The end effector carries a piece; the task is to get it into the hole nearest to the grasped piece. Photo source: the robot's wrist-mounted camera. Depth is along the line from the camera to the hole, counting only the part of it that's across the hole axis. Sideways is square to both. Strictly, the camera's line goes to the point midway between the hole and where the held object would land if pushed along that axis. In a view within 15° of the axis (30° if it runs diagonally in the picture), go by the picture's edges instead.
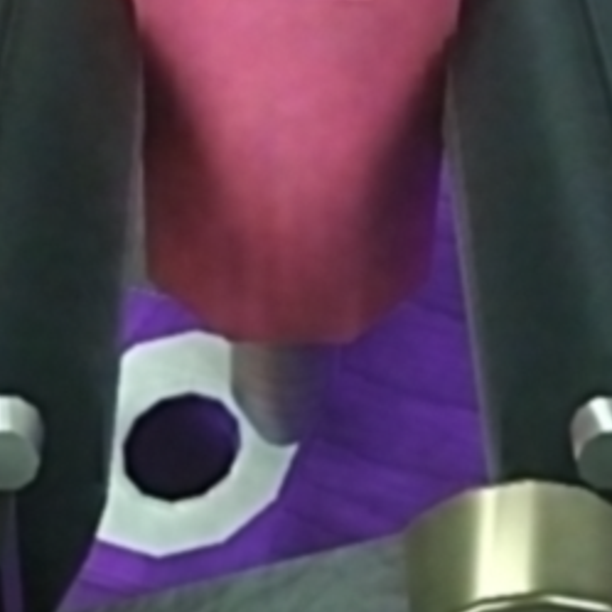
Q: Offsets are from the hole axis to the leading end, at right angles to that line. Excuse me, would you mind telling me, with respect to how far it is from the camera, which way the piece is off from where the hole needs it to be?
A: Too near the camera

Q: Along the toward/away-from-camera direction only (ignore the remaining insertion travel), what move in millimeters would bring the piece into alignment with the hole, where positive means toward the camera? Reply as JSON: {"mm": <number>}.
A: {"mm": -6}

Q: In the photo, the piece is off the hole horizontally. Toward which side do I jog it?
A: The left side

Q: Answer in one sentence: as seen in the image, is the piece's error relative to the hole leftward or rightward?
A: Its error is rightward.

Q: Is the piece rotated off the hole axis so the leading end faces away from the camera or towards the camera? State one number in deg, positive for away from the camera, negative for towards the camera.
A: -5

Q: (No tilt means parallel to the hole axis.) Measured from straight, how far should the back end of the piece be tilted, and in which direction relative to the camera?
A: 5°, toward the camera

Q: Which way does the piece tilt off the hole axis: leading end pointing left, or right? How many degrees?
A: 16° left

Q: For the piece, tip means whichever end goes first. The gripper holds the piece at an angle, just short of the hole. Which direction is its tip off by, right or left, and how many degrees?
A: Left, 16 degrees

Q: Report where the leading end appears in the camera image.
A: [282, 426]

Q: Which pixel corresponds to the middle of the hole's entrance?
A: [178, 439]

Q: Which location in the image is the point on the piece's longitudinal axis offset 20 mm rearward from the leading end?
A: [288, 243]

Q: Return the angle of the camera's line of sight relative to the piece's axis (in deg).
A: 38

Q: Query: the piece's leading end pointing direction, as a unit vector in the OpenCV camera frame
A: [-0.06, 0.74, 0.67]

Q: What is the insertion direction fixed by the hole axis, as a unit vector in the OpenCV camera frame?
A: [0.15, 0.59, 0.79]

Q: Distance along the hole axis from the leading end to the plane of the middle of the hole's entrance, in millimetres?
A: 5 mm

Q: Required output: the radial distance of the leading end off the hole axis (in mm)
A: 10
